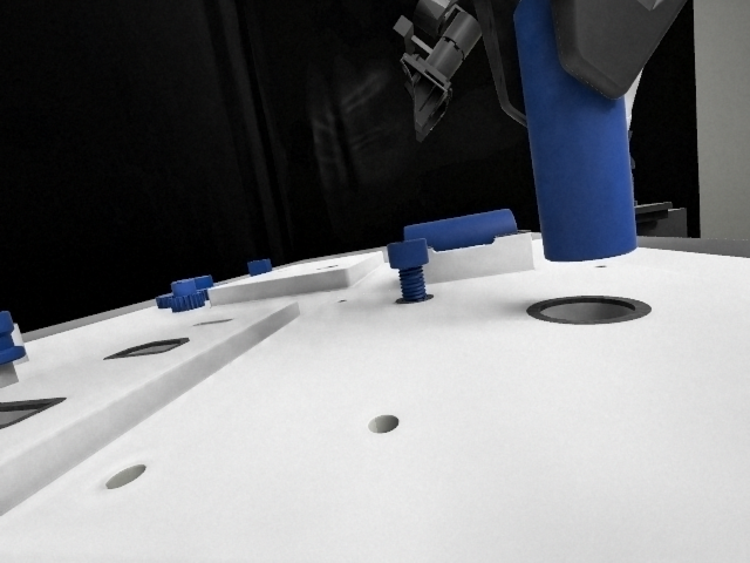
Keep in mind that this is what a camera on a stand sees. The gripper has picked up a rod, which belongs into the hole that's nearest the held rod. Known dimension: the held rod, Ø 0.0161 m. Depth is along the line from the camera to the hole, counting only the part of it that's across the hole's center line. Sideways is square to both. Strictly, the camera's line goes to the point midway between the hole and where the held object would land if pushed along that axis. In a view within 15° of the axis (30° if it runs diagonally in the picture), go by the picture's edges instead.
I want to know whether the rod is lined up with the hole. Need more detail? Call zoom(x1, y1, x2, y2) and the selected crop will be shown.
zoom(360, 0, 750, 390)
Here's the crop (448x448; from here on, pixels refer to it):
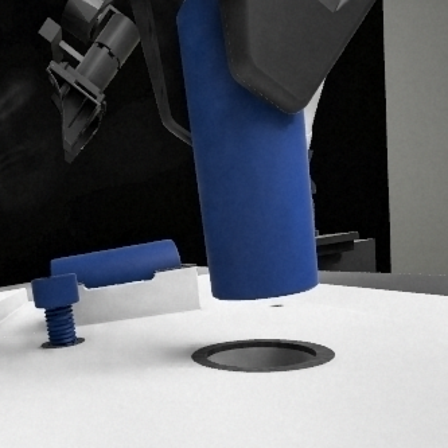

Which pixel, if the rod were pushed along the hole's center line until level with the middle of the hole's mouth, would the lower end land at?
[266, 350]

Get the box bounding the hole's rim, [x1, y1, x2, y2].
[204, 341, 316, 367]

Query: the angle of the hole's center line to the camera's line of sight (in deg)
74

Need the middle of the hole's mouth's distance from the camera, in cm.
8.1 cm

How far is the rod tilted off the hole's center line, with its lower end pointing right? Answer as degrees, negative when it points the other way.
1

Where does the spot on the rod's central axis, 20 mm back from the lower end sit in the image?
[249, 178]

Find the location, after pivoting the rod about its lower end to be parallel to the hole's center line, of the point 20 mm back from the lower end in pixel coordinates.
[253, 178]

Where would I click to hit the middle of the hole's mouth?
[256, 353]

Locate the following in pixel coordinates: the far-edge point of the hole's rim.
[256, 341]

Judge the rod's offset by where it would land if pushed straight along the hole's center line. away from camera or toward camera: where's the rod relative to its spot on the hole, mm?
away from camera, 1.8 mm

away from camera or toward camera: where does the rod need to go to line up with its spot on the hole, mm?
toward camera, 1.8 mm
